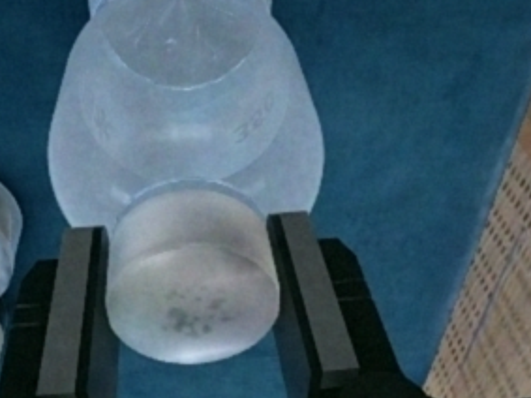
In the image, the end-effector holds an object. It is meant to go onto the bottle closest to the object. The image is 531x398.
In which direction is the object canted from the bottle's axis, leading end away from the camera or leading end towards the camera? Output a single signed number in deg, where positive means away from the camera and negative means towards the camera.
-1
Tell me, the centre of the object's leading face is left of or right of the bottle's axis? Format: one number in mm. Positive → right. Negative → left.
-0.3
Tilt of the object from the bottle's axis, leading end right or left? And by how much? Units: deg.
Left, 1°
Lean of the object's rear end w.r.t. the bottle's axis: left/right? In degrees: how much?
Right, 1°
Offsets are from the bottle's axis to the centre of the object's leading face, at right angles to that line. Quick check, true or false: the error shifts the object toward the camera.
True
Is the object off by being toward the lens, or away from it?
Toward the lens, 2.0 mm.
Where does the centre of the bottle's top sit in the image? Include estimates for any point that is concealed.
(191, 245)
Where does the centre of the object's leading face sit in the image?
(190, 253)
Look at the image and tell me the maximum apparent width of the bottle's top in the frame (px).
160 px
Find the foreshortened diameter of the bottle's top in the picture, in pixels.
120 px
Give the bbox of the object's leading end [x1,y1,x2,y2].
[109, 188, 269, 307]
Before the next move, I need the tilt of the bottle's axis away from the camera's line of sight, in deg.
41°
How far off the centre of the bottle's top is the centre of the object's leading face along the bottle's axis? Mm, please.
4.6 mm
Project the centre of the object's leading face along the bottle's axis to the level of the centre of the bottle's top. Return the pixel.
(189, 238)
